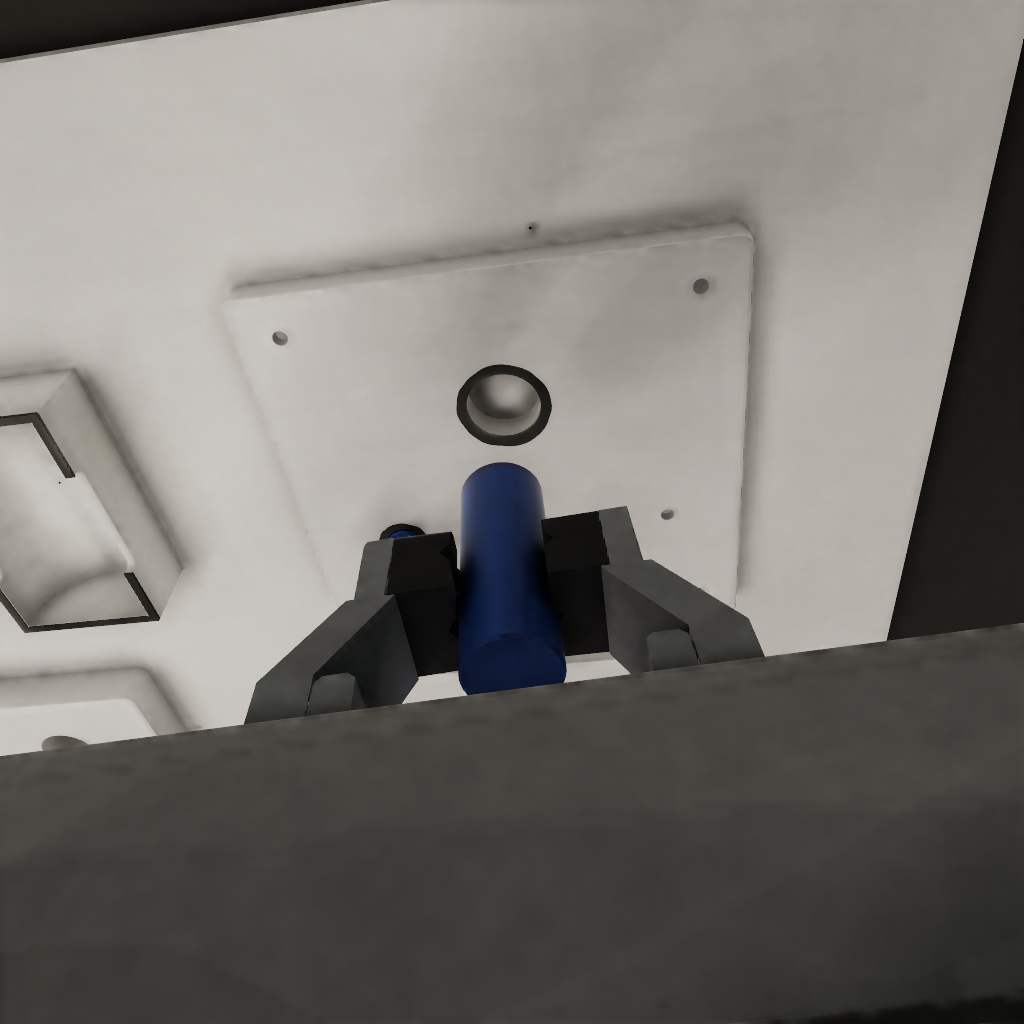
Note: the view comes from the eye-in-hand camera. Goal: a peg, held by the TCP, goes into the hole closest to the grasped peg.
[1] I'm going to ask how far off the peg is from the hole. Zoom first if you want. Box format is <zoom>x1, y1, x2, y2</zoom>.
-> <zoom>250, 190, 770, 710</zoom>
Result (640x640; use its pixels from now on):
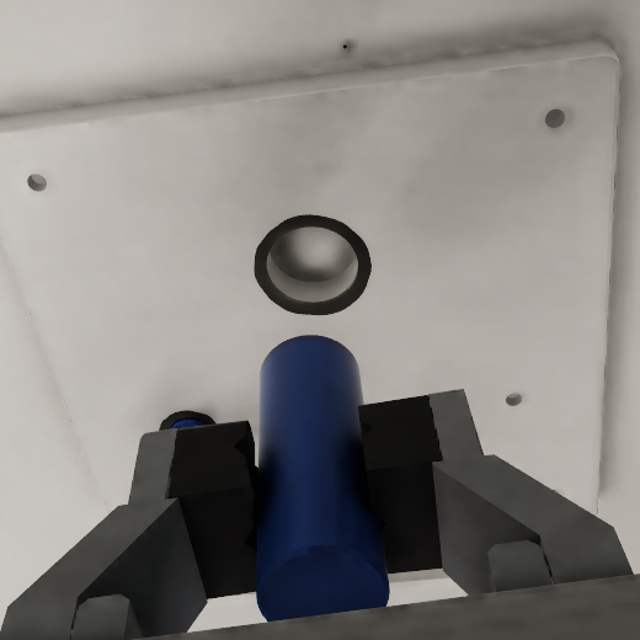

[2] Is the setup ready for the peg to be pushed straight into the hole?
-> Not yet. Swing the peg's back end 2.7° left and 5.9° farther from the camera, pivoting on its leading end. Then push it straight in.

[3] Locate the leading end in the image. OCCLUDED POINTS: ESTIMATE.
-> [309, 376]

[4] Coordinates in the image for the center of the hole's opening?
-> [312, 266]

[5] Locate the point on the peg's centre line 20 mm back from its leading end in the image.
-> [314, 451]

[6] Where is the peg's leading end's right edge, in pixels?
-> [359, 376]

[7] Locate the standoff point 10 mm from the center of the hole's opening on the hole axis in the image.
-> [311, 297]

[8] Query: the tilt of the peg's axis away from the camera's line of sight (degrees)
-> 32.8

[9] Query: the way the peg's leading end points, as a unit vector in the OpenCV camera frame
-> [-0.04, -0.56, 0.83]

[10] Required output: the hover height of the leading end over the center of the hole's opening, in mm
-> 33.1

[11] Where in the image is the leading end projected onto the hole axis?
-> [309, 377]

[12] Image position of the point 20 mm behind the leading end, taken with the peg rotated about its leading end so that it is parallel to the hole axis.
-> [307, 461]

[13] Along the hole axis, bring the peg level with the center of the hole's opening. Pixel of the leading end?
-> [312, 266]
